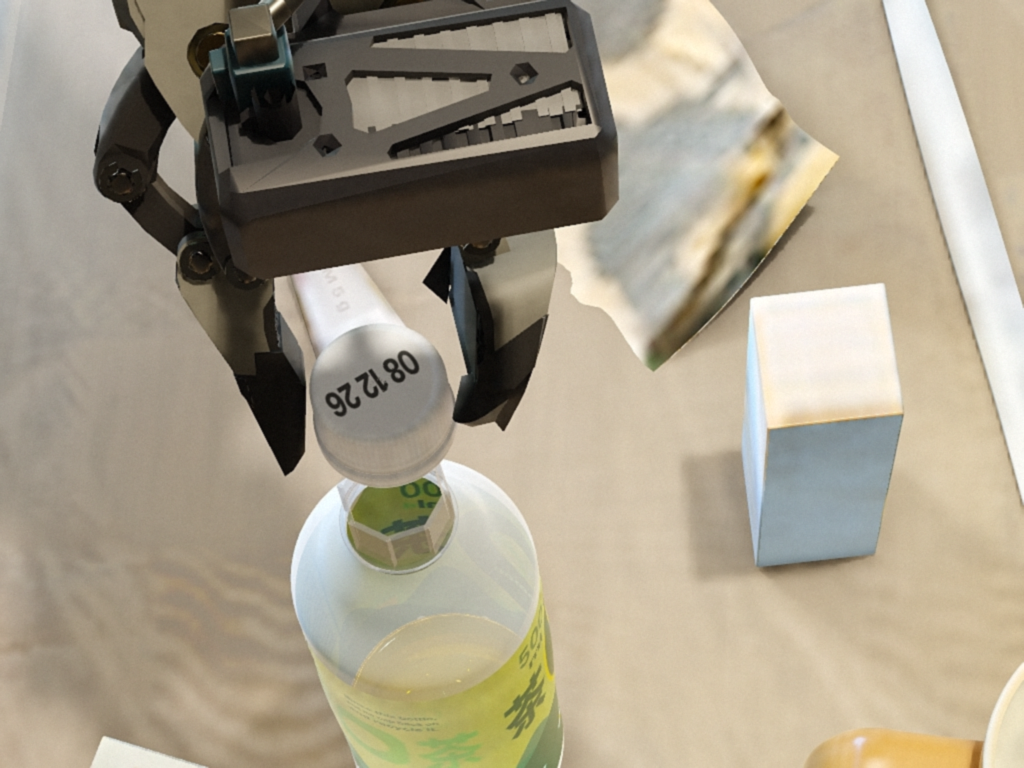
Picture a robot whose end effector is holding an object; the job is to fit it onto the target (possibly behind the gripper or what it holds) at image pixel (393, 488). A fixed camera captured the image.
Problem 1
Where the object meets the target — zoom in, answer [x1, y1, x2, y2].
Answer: [190, 330, 520, 660]
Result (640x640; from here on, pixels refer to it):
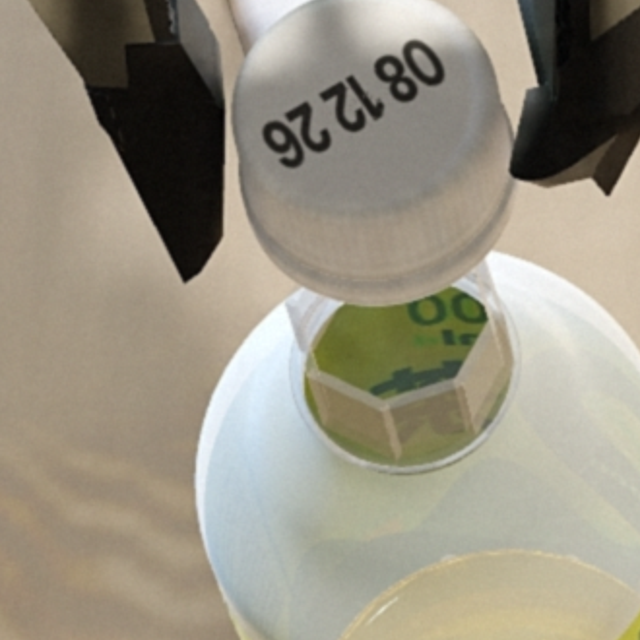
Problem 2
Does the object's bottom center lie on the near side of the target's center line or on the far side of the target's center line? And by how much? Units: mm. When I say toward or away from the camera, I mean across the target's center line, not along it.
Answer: 2.3 mm to the far side
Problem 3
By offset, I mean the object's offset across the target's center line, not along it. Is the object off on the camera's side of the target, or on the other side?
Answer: the other side
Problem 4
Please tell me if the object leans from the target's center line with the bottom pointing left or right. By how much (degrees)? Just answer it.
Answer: 1 degree left
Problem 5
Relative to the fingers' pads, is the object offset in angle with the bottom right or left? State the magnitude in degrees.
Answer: 0 degrees
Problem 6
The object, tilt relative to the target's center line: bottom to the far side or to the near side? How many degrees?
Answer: 4 degrees to the near side
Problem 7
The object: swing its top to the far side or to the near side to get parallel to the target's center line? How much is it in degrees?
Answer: 4 degrees to the near side
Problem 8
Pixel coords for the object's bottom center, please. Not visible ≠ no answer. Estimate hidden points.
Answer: (382, 185)
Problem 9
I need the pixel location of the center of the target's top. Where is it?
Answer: (394, 307)
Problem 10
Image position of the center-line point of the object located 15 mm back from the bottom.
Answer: (368, 123)
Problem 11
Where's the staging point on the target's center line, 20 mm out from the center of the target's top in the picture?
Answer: (376, 242)
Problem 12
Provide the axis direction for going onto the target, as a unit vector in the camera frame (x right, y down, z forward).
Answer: [0.06, 0.42, 0.91]
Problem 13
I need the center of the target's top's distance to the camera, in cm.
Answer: 60.2 cm
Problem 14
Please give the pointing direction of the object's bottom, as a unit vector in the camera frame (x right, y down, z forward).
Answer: [0.06, 0.48, 0.88]
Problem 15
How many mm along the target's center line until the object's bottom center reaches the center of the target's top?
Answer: 30.3 mm
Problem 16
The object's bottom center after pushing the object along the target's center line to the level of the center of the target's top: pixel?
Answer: (408, 285)
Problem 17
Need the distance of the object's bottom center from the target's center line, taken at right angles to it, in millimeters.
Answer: 3.3
